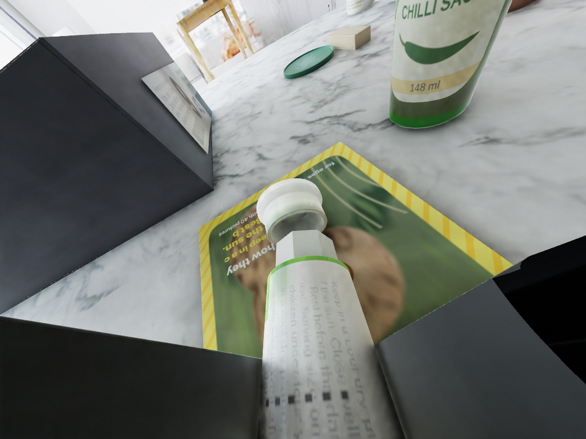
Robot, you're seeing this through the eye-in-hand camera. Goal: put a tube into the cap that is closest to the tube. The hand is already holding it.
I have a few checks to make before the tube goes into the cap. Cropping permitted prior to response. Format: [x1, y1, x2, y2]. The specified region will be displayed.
[170, 129, 480, 439]
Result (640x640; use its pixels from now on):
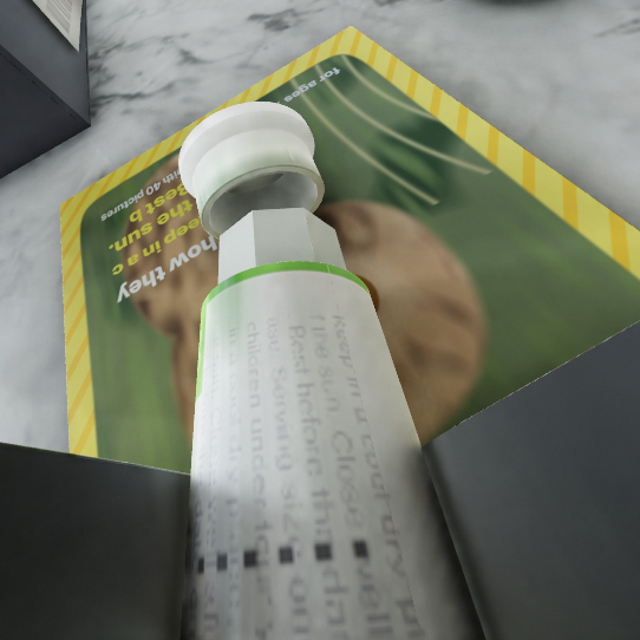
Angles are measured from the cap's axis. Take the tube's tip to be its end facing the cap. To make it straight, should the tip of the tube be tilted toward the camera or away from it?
The tip should be tilted 13° toward the camera.
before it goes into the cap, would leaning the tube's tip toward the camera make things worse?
no
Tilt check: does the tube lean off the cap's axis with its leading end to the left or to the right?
Right
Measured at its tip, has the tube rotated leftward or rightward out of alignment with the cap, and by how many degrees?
Rightward, 9°
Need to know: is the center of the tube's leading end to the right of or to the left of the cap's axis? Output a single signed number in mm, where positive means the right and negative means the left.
0
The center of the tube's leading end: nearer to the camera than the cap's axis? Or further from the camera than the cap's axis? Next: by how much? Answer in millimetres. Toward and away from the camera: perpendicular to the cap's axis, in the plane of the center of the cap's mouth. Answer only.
Nearer, 2 mm
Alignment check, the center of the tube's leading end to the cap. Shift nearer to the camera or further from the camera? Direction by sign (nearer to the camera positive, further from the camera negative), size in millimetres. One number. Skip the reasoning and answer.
-2
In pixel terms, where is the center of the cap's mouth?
(264, 208)
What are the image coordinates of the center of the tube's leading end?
(277, 247)
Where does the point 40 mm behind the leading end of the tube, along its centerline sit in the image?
(312, 520)
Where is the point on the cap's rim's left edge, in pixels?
(210, 226)
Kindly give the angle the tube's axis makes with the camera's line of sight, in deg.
51 degrees
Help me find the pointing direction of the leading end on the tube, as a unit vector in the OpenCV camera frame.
[-0.05, -0.66, 0.75]
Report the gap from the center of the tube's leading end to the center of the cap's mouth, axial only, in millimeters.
11 mm
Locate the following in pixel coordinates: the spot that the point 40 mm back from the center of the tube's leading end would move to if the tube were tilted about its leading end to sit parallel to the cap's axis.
(364, 507)
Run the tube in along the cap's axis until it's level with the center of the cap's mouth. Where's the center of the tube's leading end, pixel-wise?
(262, 203)
